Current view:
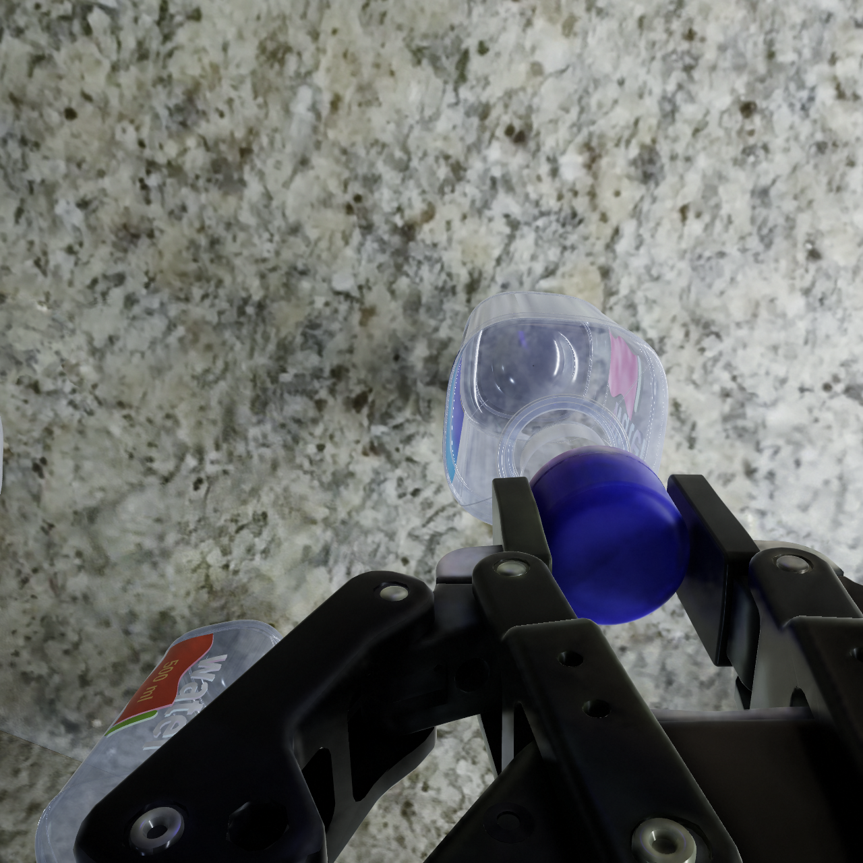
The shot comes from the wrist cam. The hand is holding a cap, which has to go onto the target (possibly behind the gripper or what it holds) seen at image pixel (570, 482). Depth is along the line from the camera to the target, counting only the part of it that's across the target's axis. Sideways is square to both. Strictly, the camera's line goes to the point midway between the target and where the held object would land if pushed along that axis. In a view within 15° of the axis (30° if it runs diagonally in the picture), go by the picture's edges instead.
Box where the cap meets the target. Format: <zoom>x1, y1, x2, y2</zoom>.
<zoom>410, 340, 660, 590</zoom>
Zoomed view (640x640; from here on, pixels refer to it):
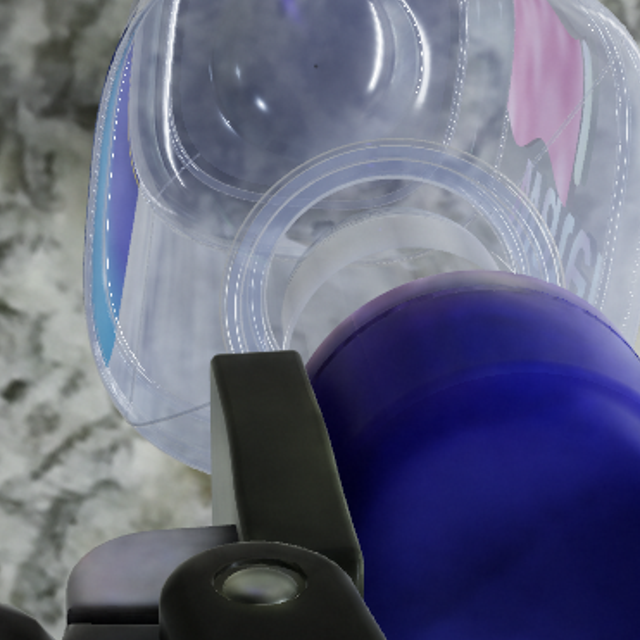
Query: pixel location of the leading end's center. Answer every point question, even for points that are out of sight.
(467, 443)
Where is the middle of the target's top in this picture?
(410, 365)
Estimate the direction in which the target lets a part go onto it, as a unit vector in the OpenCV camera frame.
[0.07, -0.24, 0.97]
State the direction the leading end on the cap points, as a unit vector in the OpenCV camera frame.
[0.01, -0.32, 0.95]
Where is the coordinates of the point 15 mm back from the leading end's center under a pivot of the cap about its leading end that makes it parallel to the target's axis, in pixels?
(493, 510)
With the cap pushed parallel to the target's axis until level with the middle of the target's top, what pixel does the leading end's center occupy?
(448, 393)
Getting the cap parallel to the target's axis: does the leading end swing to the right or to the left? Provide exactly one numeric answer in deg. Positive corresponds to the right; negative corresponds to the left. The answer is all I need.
0.9
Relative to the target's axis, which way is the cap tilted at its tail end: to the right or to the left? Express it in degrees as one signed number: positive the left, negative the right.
-0.9
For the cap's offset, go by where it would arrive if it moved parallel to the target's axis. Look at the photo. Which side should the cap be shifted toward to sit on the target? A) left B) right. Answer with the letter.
A
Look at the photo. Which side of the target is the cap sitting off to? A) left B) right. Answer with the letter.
B
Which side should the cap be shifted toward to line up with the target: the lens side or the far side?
the lens side
